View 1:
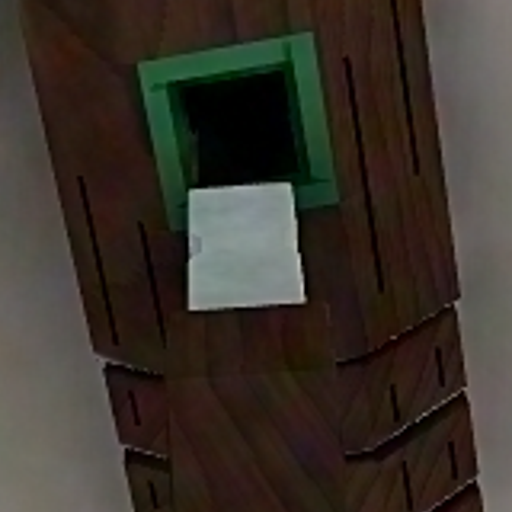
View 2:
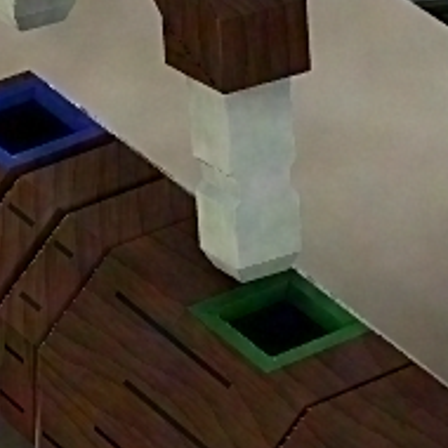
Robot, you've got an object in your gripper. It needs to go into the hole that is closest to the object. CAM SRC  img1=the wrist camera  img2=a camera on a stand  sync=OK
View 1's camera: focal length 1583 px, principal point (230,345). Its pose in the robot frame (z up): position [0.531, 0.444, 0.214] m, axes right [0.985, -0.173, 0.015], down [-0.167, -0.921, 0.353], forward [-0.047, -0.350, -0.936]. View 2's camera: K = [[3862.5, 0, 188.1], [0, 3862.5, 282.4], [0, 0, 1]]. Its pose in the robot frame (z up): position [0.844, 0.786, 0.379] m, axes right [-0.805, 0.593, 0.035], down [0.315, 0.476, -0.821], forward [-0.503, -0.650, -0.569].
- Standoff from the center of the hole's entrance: 0.0038 m
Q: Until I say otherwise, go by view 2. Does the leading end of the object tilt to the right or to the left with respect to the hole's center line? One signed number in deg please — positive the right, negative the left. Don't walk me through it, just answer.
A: +7
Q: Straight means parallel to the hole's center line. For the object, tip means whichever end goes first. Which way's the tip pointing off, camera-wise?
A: Toward the camera.
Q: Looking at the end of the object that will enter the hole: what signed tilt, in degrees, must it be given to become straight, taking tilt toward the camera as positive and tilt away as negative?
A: -11°
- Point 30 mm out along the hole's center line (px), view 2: (288,159)
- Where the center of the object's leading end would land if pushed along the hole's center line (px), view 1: (241,208)
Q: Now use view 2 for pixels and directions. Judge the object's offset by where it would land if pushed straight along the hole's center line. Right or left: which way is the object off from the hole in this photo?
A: It's off to the left.
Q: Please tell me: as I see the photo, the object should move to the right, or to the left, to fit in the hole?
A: To the right
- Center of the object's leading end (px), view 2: (252,268)
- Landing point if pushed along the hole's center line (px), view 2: (251,288)
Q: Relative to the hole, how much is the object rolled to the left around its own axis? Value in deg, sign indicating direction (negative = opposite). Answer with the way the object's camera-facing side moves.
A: +6
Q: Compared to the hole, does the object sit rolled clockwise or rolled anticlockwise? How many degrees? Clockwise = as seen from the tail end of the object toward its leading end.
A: 6 degrees clockwise
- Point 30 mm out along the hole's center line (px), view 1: (245,201)
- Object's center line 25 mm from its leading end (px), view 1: (248,331)
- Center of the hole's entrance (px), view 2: (279,318)
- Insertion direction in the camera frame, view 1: [-0.02, -0.35, 0.94]
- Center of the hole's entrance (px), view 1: (239,134)
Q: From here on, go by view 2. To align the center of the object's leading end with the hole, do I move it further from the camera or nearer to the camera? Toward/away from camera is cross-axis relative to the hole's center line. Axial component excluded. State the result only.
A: Nearer
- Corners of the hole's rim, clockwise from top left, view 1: (170,86), (288,65), (307,180), (192,200)
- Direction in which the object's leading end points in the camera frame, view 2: [0.07, 0.92, 0.40]
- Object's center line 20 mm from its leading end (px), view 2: (243,151)
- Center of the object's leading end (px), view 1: (242,217)
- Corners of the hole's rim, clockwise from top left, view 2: (216,311), (287,283), (342,326), (270,355)
